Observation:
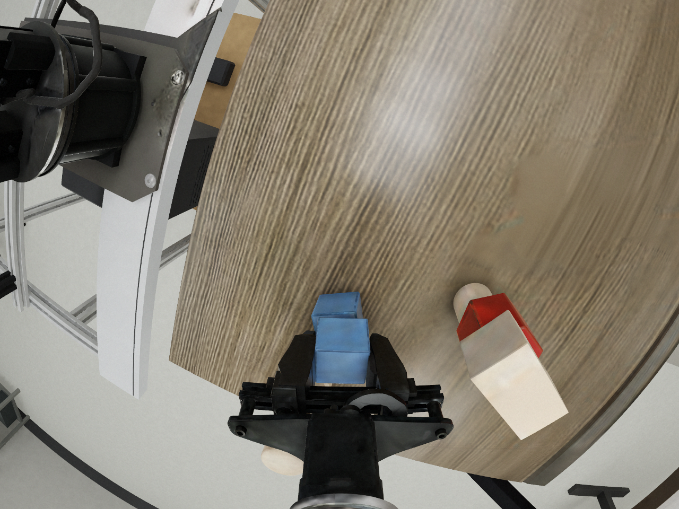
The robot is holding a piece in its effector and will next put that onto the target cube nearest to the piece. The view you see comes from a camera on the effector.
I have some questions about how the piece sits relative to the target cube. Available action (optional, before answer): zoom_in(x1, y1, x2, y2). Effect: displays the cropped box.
zoom_in(260, 250, 390, 380)
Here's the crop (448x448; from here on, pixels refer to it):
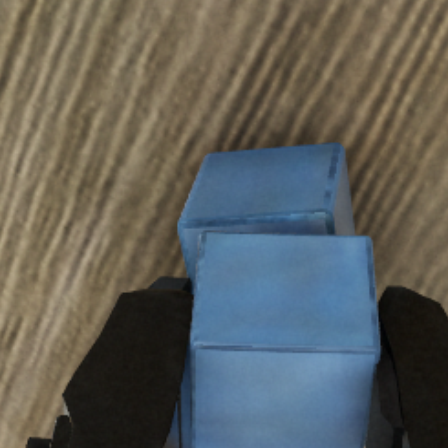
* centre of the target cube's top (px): [264, 288]
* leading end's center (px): [281, 292]
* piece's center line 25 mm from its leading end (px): [281, 400]
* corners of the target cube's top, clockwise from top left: [173, 221], [331, 211], [352, 350], [203, 357]
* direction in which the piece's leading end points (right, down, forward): [0.01, -0.53, 0.85]
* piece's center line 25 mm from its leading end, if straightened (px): [262, 377]
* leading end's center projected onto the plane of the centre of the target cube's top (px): [286, 271]
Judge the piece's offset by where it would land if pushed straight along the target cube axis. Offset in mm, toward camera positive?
4.9 mm
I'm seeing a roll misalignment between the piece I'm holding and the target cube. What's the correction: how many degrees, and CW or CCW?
12° CCW
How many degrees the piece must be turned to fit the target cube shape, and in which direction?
12° counterclockwise
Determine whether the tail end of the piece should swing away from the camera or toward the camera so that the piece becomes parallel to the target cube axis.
toward
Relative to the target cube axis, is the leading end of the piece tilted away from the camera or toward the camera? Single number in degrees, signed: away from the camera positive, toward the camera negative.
-10
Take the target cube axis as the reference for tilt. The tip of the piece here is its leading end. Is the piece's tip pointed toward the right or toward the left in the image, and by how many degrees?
Toward the left, 9°
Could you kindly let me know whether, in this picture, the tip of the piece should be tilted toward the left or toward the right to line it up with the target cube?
The tip should be tilted toward the right.
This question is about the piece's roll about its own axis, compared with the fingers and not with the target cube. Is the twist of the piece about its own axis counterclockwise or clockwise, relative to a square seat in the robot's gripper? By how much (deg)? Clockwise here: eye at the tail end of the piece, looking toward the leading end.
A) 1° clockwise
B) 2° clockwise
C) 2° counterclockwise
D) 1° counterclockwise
B
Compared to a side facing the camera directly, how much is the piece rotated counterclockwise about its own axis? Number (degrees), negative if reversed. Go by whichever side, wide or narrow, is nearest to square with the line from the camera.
-3
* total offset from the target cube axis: 5.9 mm
